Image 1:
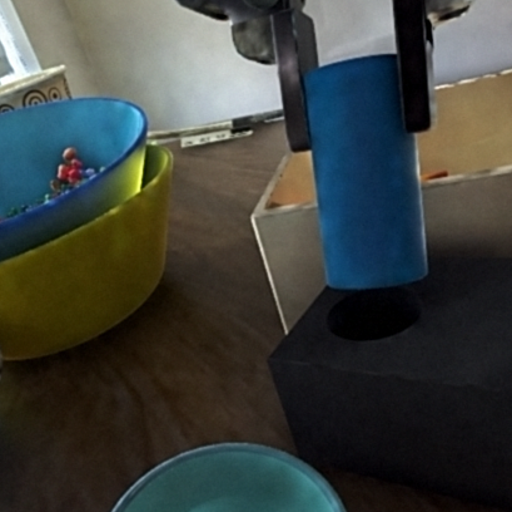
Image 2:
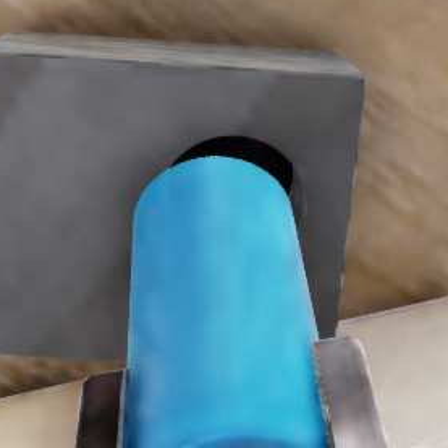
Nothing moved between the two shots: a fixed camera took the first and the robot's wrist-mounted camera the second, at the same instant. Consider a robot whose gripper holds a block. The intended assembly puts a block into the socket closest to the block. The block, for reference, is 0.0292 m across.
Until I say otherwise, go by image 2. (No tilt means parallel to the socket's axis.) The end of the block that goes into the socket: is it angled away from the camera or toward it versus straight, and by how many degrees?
Toward the camera, 20.3°
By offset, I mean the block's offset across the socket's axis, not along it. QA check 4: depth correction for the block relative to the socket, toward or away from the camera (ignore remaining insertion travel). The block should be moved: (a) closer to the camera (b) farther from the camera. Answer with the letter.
b
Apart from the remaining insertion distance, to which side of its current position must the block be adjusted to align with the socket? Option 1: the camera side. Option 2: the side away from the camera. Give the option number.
2
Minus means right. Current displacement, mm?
3.8 mm
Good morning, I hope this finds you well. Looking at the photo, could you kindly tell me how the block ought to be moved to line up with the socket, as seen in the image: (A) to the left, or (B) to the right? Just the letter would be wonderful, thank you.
B
